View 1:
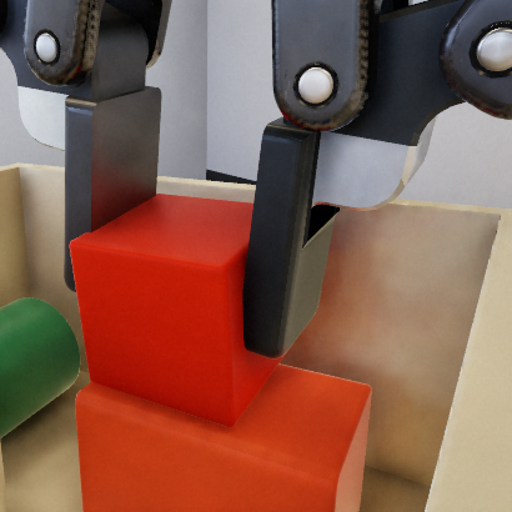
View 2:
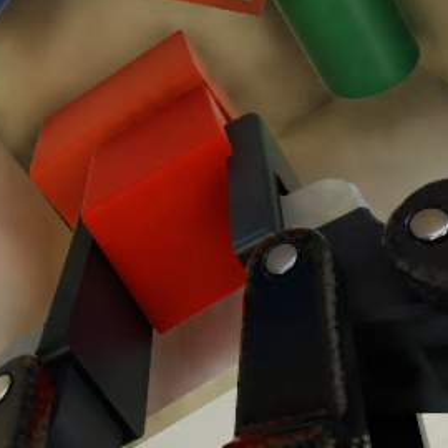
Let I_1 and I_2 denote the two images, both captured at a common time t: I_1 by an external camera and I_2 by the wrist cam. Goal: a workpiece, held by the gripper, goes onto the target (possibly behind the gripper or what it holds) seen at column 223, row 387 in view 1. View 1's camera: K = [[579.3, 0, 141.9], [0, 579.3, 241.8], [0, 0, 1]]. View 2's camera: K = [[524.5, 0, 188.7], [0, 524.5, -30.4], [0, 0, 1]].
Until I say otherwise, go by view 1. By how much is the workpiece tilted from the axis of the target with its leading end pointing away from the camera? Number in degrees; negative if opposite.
5
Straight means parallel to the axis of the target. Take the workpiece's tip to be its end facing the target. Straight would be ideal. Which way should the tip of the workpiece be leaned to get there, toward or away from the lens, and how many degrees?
Toward the lens, 5°
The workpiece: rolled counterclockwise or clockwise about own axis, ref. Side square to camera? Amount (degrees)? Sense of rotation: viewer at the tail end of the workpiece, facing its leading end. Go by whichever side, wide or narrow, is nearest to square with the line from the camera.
31° clockwise
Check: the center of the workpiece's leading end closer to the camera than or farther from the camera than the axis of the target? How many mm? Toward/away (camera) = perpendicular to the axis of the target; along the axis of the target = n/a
6 mm farther
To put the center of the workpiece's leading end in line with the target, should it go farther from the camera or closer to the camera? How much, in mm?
6 mm closer
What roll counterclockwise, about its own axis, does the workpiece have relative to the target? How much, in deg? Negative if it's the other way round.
-4
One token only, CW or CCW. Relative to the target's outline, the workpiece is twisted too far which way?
CW
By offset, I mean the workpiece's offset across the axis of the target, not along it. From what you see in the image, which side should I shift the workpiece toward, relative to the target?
The right
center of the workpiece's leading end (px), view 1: (194, 362)
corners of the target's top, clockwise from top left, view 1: (72, 393), (151, 330), (374, 382), (338, 477)
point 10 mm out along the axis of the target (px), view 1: (224, 338)
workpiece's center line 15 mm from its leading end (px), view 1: (189, 293)
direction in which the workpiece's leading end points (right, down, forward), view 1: [0.10, 0.92, 0.37]
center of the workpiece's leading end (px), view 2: (178, 162)
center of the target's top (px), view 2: (145, 166)
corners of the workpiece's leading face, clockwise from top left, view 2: (92, 145), (202, 80), (261, 179), (155, 242)
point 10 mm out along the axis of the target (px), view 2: (147, 192)
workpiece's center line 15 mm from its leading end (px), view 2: (183, 196)
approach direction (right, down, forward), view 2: [-0.13, -0.21, 0.97]
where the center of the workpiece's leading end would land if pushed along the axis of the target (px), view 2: (177, 158)
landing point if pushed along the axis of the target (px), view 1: (194, 370)
